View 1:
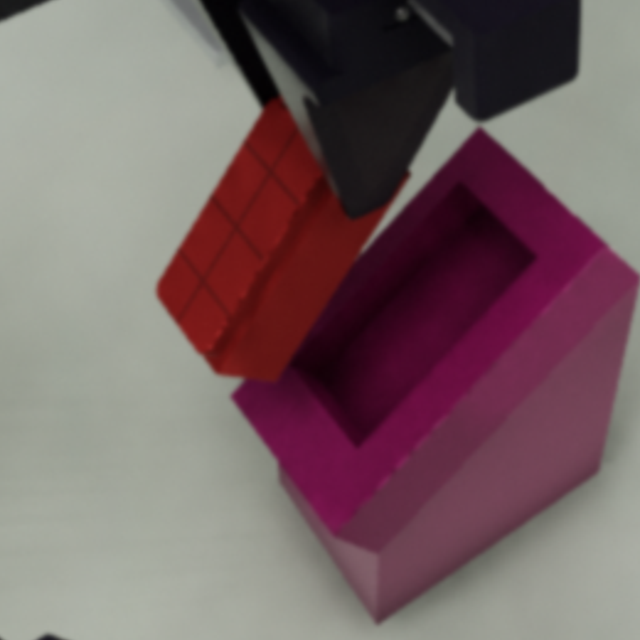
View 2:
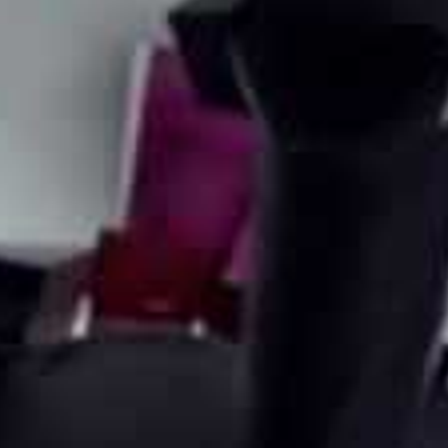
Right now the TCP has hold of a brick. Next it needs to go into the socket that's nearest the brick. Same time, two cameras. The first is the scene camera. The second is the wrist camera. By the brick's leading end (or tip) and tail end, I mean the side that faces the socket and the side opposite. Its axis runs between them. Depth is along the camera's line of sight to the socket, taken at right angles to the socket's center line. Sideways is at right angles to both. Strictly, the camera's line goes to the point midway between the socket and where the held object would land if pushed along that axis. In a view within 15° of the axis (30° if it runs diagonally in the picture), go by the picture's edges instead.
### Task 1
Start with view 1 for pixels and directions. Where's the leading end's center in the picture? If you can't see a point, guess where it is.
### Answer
[308, 241]
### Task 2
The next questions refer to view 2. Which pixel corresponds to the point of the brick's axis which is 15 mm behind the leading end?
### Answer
[138, 323]
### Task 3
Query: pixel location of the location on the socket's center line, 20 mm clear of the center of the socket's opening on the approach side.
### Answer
[193, 256]
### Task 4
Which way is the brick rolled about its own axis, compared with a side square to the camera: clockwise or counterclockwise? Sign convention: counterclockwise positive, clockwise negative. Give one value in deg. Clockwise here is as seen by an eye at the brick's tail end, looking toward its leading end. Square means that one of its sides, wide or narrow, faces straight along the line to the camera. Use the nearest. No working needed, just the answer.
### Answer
-2
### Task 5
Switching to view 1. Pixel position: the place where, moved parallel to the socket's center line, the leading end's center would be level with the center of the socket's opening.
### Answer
[373, 284]
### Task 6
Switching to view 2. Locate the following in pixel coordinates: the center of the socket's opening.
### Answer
[197, 211]
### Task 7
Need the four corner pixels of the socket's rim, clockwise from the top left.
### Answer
[163, 128], [271, 148], [224, 277], [138, 261]
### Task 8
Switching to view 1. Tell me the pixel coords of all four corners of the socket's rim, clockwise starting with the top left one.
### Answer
[459, 180], [537, 257], [356, 449], [289, 364]
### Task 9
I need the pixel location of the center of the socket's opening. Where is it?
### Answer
[409, 312]
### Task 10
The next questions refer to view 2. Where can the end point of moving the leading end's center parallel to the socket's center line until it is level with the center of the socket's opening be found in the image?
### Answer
[156, 208]
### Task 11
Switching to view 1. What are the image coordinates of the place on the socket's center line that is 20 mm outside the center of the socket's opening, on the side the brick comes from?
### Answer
[368, 286]
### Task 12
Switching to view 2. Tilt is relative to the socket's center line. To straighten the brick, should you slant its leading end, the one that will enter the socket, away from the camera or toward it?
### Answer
away
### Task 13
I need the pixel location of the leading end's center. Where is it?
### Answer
[145, 278]
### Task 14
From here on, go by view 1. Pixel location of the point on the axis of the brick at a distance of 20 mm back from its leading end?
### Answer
[248, 229]
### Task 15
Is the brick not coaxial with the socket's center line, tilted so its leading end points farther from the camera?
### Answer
No
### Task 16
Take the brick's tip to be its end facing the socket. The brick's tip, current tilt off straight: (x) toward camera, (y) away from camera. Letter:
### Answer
x
